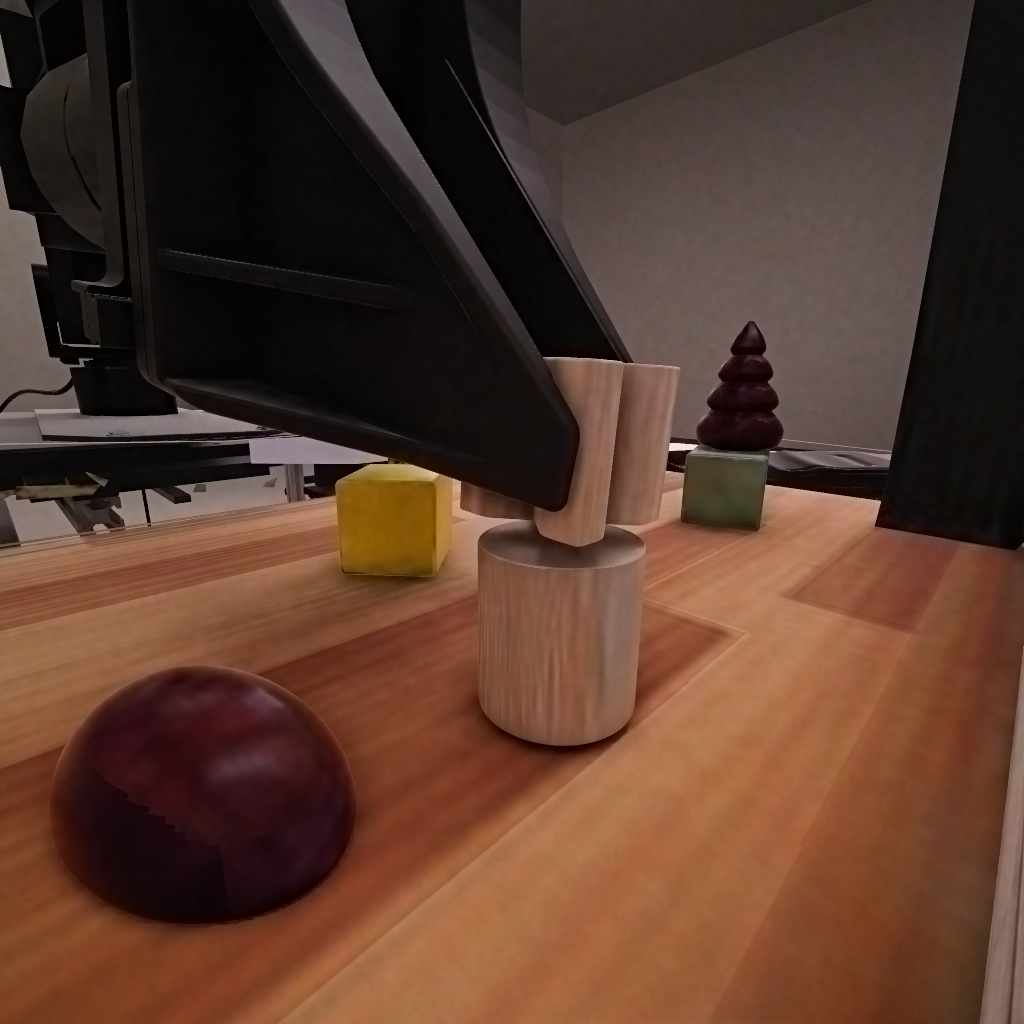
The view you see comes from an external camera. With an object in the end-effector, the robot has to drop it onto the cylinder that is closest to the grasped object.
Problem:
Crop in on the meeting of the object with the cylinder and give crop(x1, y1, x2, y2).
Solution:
crop(450, 280, 810, 640)
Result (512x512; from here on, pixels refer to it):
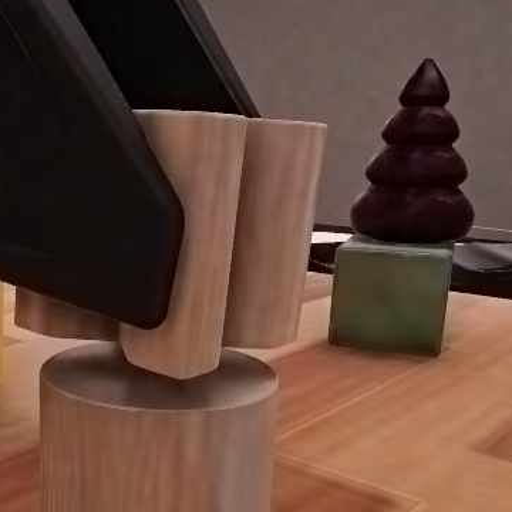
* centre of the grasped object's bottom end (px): (156, 333)
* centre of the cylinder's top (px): (157, 368)
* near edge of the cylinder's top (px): (156, 410)
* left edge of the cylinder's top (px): (39, 364)
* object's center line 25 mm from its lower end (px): (176, 114)
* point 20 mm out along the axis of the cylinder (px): (163, 198)
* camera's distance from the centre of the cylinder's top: 9.0 cm
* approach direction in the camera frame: [-0.01, 0.97, 0.25]
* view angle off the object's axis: 75°
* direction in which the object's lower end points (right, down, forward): [-0.07, 0.96, 0.26]
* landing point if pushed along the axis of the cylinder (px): (155, 367)
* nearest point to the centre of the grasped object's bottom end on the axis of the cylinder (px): (159, 334)

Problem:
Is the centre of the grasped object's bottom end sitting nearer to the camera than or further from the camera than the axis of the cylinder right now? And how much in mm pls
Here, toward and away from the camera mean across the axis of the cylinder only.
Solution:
further, 0.4 mm

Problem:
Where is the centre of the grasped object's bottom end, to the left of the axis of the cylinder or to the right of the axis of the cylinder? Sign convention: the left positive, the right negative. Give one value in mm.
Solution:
0.3
